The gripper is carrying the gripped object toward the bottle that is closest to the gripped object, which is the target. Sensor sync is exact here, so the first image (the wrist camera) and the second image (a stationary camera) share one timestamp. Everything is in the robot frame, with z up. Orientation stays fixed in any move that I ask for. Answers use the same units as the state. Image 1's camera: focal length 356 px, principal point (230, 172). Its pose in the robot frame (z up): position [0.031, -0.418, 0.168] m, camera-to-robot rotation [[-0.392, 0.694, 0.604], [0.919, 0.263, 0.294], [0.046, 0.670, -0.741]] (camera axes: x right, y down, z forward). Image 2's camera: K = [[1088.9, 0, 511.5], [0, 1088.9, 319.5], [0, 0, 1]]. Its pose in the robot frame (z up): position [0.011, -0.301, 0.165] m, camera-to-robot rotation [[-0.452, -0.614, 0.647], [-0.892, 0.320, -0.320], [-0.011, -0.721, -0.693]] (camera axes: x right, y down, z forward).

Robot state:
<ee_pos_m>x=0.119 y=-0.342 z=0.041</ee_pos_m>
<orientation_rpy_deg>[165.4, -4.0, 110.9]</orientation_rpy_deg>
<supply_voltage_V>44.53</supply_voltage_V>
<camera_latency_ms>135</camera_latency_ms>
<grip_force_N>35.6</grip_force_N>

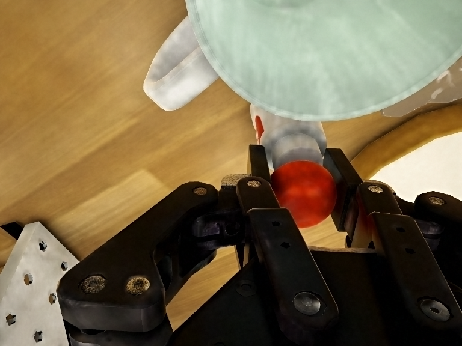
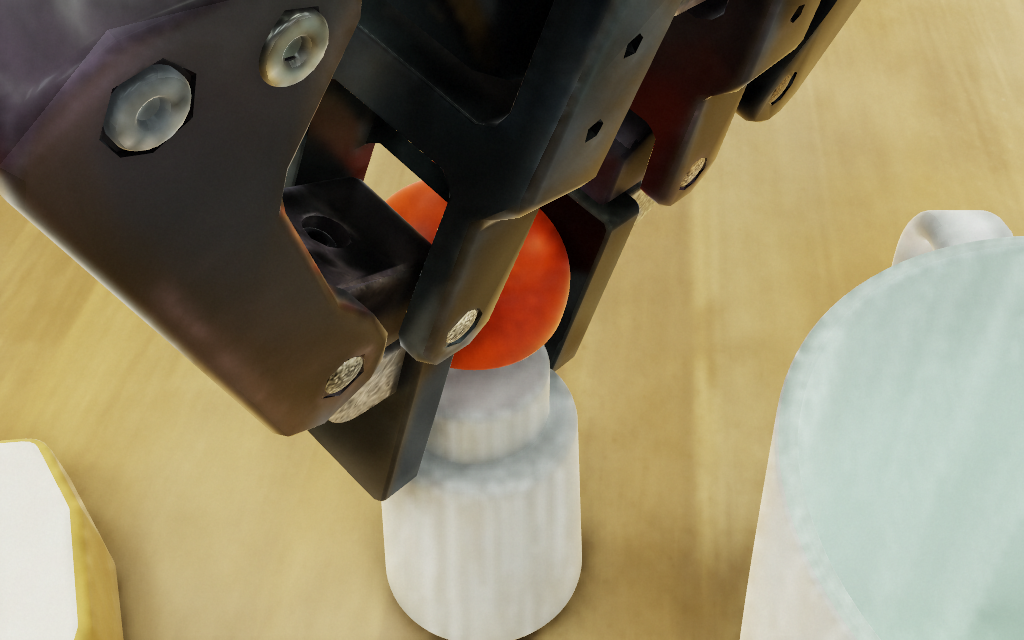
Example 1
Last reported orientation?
[165.4, -4.0, 110.9]

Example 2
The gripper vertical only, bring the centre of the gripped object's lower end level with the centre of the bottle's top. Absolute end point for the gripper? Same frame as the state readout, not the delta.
x=0.119 y=-0.342 z=0.029

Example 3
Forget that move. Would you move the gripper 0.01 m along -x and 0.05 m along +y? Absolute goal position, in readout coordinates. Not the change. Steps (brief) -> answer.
Now at x=0.119 y=-0.342 z=0.041
Move by x=-0.010 y=0.050 z=0.000
x: 0.119 - 0.010 = 0.109
y: -0.342 + 0.050 = -0.292
z: 0.041 + 0.000 = 0.041
Final answer: x=0.109 y=-0.292 z=0.041
